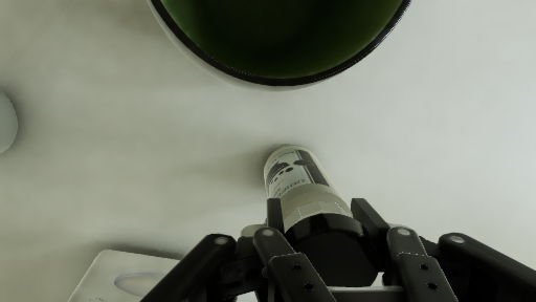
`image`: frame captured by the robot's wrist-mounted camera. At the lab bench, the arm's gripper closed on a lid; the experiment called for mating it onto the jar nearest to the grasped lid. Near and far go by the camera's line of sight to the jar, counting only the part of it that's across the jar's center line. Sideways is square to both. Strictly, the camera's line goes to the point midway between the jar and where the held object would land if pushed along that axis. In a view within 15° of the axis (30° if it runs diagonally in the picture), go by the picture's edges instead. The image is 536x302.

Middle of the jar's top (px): [321, 244]
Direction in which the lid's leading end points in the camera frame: [-0.02, -0.41, 0.91]
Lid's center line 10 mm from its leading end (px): [328, 267]
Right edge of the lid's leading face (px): [370, 237]
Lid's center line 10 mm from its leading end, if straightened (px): [330, 266]
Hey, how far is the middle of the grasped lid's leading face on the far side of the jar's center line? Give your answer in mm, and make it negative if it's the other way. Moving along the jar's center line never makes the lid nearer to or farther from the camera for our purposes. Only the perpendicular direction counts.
0.3
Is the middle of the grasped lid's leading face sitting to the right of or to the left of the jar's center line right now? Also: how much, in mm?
Right, 0.3 mm
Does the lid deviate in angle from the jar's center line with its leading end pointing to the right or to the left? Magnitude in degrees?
Right, 5°
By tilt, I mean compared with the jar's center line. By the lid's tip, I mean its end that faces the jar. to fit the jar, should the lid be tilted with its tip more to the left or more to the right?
left
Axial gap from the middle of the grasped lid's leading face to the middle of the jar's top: 5.1 mm
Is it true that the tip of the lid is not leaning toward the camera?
No
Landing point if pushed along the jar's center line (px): [321, 244]
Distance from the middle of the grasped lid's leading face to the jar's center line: 0.4 mm
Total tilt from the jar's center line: 6°
